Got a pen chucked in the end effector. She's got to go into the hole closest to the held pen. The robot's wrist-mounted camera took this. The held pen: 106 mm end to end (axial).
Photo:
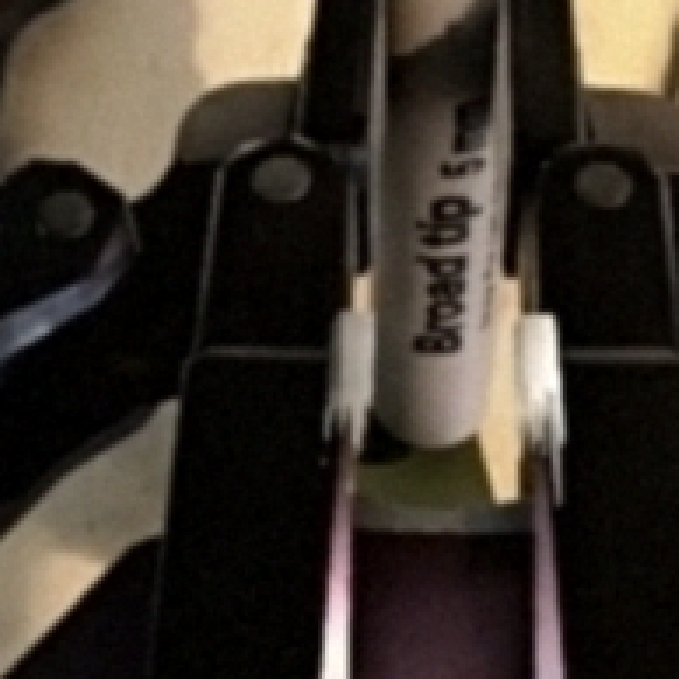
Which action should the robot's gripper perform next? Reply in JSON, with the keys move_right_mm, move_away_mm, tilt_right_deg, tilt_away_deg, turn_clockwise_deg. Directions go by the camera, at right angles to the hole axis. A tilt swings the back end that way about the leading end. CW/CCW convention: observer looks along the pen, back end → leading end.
{"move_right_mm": -9.3, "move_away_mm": -4.0, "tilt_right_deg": 12, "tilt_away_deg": 24, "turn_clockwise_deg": 0}
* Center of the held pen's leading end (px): (431, 399)
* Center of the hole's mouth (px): (355, 425)
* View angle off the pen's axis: 35 deg
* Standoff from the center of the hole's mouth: 7 mm
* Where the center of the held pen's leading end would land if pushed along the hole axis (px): (417, 433)
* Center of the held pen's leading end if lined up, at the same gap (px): (369, 390)
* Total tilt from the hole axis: 27 deg
